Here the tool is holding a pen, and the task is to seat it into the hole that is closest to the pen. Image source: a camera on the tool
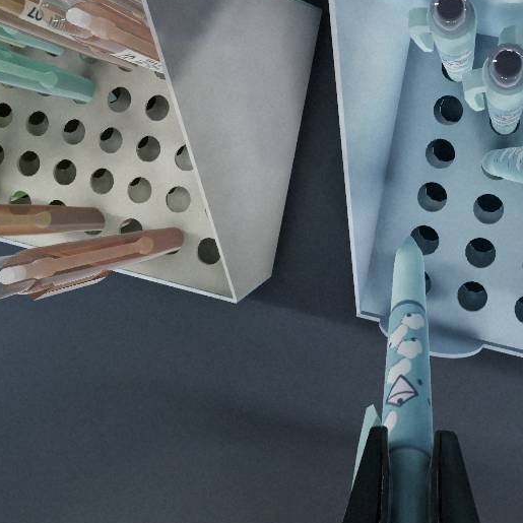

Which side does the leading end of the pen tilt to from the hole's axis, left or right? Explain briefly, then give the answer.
Leading end at (409, 238)
50 mm back along its center line: (408, 316)
If it were straight, that would be at (377, 280)
The difference has a component of 29.8 px right
At about 3.42 px/mm, that's 29.8 / 3.42 = 8.7 mm
Its tail end leans asin(8.7 / 50) = 10° that way, so its leading end points left
So: left

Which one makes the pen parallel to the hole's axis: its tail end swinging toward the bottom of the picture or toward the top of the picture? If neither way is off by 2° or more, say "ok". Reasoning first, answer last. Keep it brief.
Leading end at (409, 238)
50 mm back along its center line: (408, 316)
If it were straight, that would be at (377, 280)
The difference has a component of 35.9 px toward the bottom of the picture
At about 3.51 px/mm, that's 35.9 / 3.51 = 10.2 mm
Its tail end leans asin(10.2 / 50) = 12° that way, so its leading end points toward the top of the picture
So: up

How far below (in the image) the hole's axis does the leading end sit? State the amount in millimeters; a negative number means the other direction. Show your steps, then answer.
Leading end at (409, 238), hole at (424, 240)
Gap along the axis ≈ 10.9 mm
Pushed straight in, it lands at (414, 231)
Its miss has a component of 8.3 px toward the top of the picture
Scale that way ≈ 2.59 px/mm
Offset = 8.3 / 2.59 = 3.2 mm
So: -3.2

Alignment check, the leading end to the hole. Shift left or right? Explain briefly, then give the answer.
Leading end at (409, 238), hole at (424, 240)
Gap along the axis ≈ 10.9 mm
Pushed straight in, it lands at (414, 231)
Its miss has a component of 9.5 px left
Scale that way ≈ 2.54 px/mm
Offset = 9.5 / 2.54 = 3.7 mm
So: right

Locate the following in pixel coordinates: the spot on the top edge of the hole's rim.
(424, 225)
